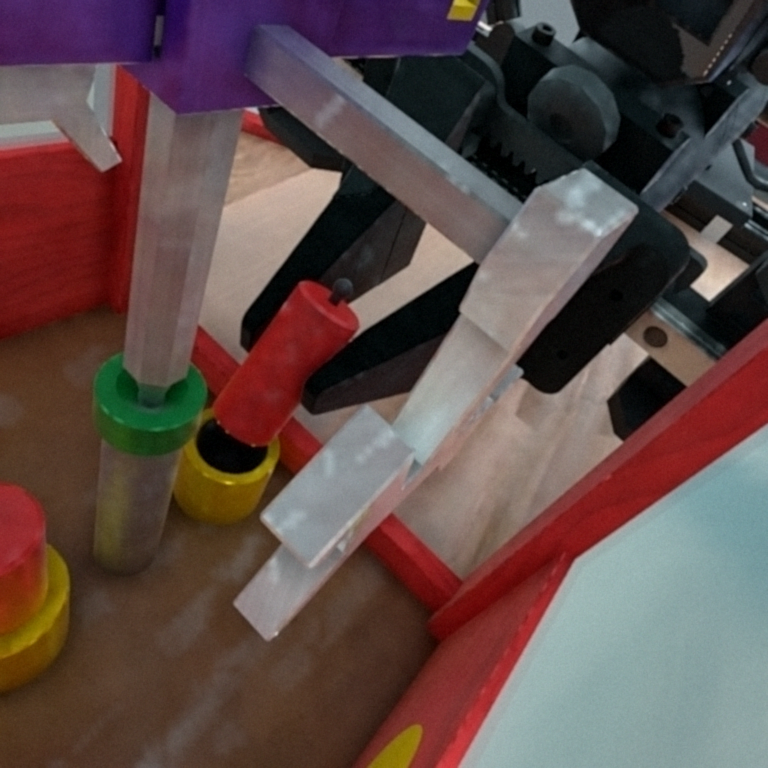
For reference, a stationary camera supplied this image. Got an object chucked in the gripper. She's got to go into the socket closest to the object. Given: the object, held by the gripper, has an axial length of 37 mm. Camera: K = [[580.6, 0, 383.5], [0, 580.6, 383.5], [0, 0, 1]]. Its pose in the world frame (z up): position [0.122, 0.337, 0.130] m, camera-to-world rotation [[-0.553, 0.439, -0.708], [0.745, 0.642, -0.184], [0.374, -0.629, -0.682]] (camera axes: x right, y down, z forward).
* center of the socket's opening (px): x=233, y=442
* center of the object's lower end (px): x=242, y=423
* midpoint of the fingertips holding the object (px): x=273, y=374
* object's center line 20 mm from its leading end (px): x=296, y=350
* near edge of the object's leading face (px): x=239, y=443
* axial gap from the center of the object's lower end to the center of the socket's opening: 6.4 mm
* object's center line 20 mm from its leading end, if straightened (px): x=264, y=359
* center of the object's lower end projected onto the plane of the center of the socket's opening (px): x=235, y=441

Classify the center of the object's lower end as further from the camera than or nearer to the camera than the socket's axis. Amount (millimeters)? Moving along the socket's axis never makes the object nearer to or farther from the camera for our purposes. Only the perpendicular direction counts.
0.5 mm further

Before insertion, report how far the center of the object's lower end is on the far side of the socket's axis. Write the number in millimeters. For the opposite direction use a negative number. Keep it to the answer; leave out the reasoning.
0.5

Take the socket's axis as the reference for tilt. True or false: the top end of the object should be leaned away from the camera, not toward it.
False

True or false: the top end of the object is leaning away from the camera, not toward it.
True

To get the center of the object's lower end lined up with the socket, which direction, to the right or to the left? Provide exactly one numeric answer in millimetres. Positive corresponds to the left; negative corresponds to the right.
0.4

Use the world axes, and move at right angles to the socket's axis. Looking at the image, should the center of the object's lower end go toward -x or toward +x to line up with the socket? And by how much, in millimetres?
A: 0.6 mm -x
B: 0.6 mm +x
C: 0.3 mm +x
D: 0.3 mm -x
B

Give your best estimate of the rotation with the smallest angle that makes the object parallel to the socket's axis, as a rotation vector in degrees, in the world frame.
[2, 26, 0]

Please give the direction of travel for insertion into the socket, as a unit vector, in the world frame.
[0.00, 0.00, -1.00]

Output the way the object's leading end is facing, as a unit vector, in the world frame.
[0.43, -0.04, -0.90]

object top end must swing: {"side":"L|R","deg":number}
{"side":"L","deg":14.8}
